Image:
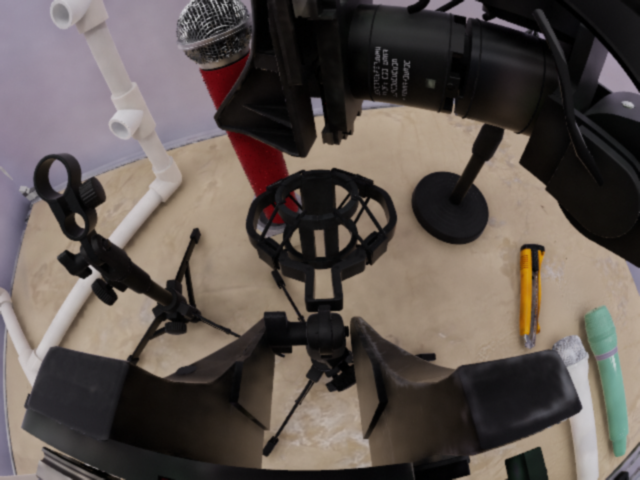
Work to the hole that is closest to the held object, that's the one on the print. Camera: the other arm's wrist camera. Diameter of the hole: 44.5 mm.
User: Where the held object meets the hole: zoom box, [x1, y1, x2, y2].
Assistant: [210, 120, 330, 240]
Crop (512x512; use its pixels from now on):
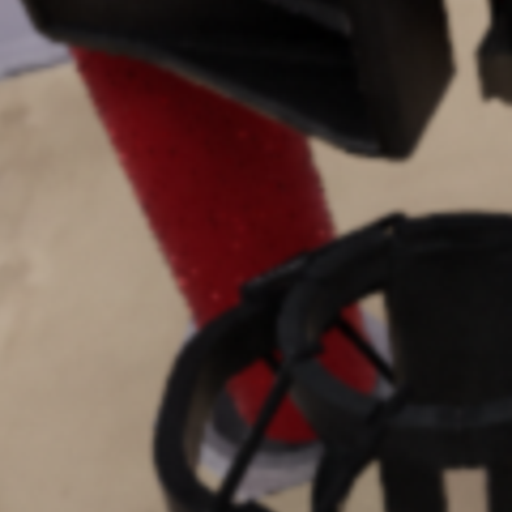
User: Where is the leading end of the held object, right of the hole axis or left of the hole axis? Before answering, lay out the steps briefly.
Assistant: Lower end at [306, 383], hole at [282, 382]
Gap along the axis ≈ 3.3 mm
Pushed straight in, it lands at [307, 390]
Its miss has a component of 22.9 px right
Scale that way ≈ 3.78 px/mm
Offset = 22.9 / 3.78 = 6.1 mm
So: right
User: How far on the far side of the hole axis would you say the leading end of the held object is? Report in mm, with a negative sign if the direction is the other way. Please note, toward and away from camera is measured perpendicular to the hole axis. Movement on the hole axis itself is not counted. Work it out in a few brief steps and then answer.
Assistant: Lower end at [306, 383], hole at [282, 382]
Gap along the axis ≈ 3.3 mm
Pushed straight in, it lands at [307, 390]
Its miss has a component of 14.3 px towards the camera
Scale that way ≈ 3.11 px/mm
Offset = 14.3 / 3.11 = 4.6 mm
So: -4.6
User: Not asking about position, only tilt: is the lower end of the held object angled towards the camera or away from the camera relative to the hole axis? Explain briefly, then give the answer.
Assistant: If it were straight, the held object would be seen about 35° from end-on
It's seen about 39° from end-on
Its rear end leans 39 - 35 = 4° away from the camera, so its lower end points towards the camera
So: towards
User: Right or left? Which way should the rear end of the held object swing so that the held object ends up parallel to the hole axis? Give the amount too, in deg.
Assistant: right, 5 deg
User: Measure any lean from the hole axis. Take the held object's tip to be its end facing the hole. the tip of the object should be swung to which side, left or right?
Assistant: left
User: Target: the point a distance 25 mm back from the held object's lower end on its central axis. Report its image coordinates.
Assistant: [282, 324]
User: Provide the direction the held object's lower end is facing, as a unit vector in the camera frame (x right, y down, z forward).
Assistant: [0.12, 0.50, 0.86]
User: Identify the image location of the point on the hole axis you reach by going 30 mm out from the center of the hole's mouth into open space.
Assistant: [264, 314]
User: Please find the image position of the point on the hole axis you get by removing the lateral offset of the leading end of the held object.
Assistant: [280, 375]
